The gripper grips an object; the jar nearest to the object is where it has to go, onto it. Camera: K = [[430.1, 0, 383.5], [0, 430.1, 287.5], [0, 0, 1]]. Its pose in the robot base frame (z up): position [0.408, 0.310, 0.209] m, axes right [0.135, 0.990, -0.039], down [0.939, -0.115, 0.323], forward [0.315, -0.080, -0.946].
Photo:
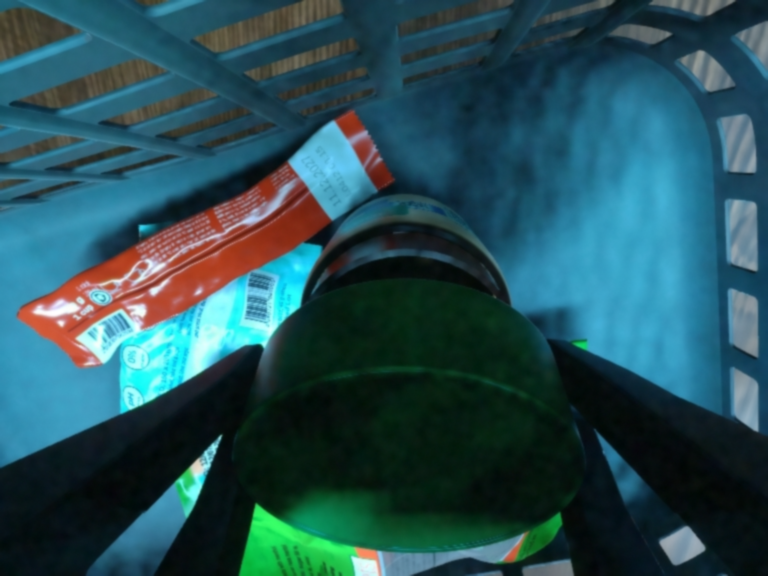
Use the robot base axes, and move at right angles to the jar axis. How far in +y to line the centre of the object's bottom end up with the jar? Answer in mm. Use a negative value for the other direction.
+0.4
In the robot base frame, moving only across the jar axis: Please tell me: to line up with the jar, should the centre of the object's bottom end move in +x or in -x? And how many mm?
-x, 0.6 mm
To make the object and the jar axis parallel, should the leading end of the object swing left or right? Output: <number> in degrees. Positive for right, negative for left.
-1
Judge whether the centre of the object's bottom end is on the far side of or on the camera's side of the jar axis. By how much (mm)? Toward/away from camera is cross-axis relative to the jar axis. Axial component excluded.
far side, 0.6 mm
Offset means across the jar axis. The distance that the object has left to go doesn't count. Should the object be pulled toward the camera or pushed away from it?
pulled
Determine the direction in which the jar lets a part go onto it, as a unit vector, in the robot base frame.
[0.00, 0.00, -1.00]
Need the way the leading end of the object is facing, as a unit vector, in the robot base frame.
[-0.33, 0.05, -0.94]
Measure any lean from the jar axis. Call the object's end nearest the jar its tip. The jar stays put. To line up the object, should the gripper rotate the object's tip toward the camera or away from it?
Rotate the tip 19° away from the camera.
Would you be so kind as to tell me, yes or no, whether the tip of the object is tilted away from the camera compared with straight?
No
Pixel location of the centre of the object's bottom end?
(405, 393)
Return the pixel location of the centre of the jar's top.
(406, 360)
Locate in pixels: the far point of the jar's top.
(407, 454)
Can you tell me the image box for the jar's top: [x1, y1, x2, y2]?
[293, 248, 523, 454]
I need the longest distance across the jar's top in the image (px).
230 px
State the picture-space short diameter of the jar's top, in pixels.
204 px
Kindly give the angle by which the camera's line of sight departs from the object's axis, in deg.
52°
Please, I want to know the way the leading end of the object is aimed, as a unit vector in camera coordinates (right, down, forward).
[0.04, -0.62, 0.78]
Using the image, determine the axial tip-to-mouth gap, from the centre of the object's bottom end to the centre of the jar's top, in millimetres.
14.6 mm
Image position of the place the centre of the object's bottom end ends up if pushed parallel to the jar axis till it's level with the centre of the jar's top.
(405, 362)
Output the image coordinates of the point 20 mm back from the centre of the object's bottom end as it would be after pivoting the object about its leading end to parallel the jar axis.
(406, 454)
